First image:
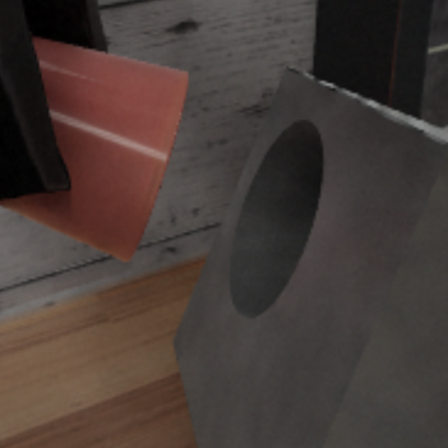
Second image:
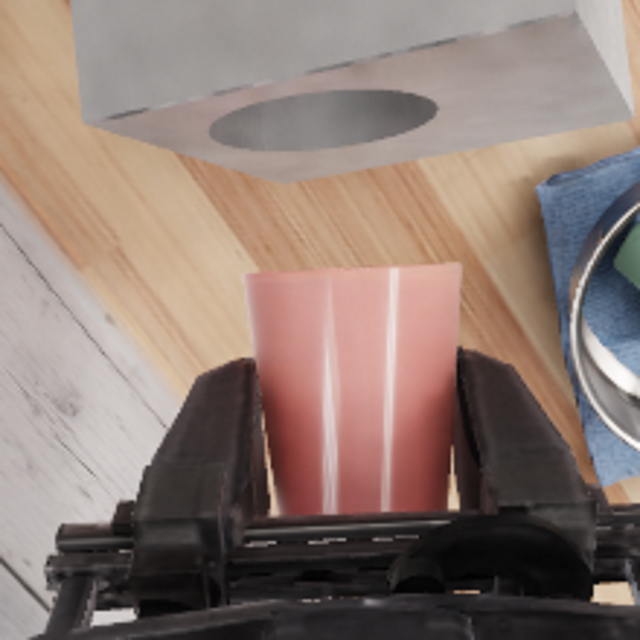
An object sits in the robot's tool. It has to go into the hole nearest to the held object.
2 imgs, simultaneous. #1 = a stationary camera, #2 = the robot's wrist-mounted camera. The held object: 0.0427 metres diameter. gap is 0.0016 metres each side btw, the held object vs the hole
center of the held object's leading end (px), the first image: (157, 164)
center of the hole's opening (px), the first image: (272, 214)
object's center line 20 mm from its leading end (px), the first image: (71, 135)
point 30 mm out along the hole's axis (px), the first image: (151, 168)
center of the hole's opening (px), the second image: (323, 123)
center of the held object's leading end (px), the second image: (352, 268)
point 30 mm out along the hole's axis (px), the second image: (339, 272)
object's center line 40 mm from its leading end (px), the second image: (361, 470)
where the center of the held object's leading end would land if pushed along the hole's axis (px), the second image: (335, 118)
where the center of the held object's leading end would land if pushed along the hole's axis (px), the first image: (280, 211)
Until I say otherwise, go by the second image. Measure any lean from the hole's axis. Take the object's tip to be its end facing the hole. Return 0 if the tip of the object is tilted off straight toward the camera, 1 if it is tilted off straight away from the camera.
0
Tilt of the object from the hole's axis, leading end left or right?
right
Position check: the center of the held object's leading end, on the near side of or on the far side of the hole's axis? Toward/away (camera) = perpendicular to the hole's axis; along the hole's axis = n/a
near side
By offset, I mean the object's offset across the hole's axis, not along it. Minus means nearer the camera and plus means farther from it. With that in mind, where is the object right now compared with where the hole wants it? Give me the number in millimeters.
-3.1 mm
